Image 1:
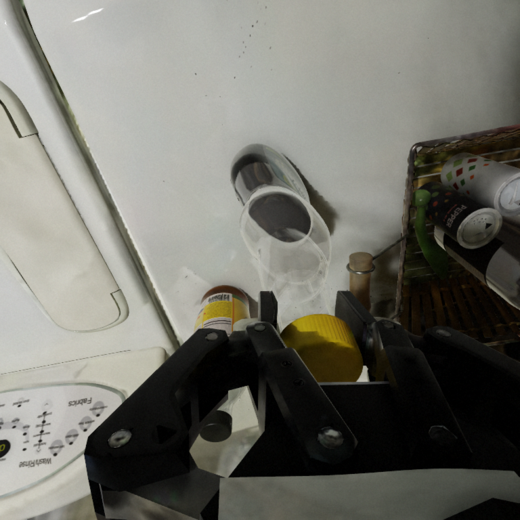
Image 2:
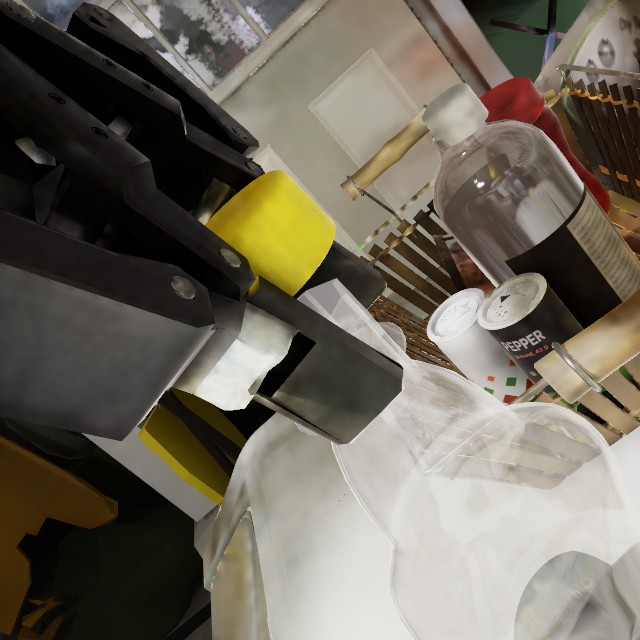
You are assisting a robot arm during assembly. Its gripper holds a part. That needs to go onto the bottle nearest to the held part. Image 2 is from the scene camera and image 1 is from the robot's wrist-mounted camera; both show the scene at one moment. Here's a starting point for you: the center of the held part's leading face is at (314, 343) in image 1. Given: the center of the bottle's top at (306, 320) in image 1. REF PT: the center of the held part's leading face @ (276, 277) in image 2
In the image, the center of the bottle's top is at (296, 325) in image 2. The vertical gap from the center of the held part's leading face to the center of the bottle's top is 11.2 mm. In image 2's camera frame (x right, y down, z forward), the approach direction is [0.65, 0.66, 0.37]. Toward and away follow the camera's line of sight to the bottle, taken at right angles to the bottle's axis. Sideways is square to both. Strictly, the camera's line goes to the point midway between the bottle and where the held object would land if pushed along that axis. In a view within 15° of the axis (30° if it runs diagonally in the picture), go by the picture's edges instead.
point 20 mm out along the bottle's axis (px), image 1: (315, 351)
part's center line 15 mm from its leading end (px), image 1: (322, 369)
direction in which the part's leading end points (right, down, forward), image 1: [-0.05, -0.49, 0.87]
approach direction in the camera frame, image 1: [-0.05, -0.51, 0.86]
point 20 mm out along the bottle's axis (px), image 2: (234, 264)
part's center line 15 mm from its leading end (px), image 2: (228, 229)
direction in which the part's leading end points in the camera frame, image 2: [0.66, 0.65, 0.37]
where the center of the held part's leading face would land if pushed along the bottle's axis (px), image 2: (310, 310)
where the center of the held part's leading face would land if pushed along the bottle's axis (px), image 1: (310, 326)
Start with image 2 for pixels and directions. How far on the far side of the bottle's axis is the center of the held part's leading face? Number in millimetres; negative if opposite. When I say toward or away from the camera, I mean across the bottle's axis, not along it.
0.5
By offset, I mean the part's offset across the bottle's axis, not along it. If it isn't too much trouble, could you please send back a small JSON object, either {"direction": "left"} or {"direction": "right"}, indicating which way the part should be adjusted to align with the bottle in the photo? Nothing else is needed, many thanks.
{"direction": "left"}
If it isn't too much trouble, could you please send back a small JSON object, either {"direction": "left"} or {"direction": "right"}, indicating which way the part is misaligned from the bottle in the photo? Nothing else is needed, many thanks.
{"direction": "right"}
